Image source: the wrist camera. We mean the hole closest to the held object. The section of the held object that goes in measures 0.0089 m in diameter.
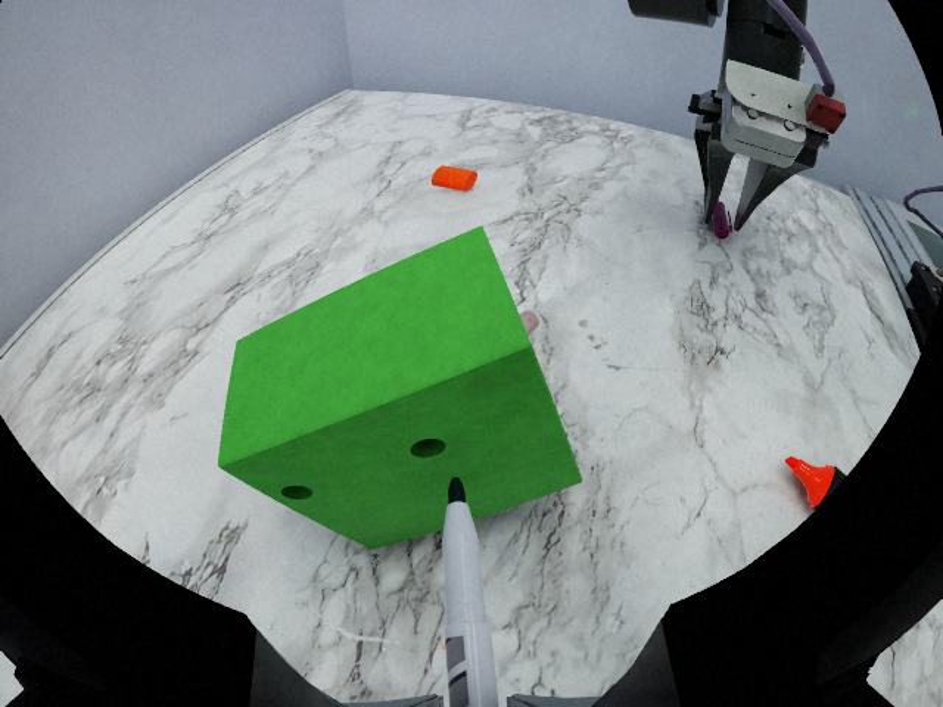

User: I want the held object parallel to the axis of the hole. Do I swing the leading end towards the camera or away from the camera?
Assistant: towards
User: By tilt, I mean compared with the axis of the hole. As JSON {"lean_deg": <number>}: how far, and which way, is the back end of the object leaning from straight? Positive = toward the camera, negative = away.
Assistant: {"lean_deg": 4}
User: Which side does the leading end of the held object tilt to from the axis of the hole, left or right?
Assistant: right
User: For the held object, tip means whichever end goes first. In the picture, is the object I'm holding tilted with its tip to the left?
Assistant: No
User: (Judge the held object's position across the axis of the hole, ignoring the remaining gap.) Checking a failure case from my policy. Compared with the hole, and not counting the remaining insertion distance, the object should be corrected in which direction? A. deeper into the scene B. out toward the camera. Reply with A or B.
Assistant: B
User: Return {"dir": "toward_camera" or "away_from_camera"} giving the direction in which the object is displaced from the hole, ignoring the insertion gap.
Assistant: {"dir": "away_from_camera"}
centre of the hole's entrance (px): (428, 448)
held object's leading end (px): (455, 477)
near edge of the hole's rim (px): (425, 439)
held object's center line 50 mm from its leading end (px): (470, 667)
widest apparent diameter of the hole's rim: 36 px
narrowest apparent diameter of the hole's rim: 18 px
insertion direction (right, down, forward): [-0.20, -0.73, 0.65]
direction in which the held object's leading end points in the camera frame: [-0.08, -0.69, 0.71]
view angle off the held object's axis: 60°
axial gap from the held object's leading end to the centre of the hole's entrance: 9 mm
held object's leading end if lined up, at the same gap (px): (433, 478)
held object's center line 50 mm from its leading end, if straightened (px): (498, 665)
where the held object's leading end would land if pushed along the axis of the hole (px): (449, 447)
